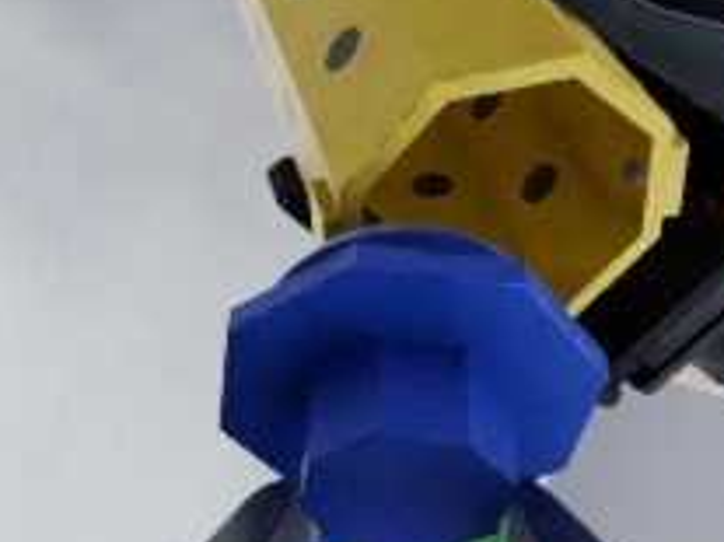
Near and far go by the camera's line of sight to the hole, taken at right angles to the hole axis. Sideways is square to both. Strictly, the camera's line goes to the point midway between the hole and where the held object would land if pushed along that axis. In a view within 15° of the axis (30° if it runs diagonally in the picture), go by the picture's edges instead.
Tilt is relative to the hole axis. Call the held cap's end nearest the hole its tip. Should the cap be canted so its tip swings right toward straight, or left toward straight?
Left
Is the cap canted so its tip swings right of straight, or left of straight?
Right
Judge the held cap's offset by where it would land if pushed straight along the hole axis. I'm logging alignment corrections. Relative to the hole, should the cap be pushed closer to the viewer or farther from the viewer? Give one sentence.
It should be pushed closer to the viewer.
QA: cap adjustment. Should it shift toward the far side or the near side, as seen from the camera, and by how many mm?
Near side, 2 mm
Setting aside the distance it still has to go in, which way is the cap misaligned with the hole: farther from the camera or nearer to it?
Farther
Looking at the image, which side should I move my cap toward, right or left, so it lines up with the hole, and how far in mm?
Right, 18 mm
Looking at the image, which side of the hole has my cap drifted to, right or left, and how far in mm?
Left, 18 mm
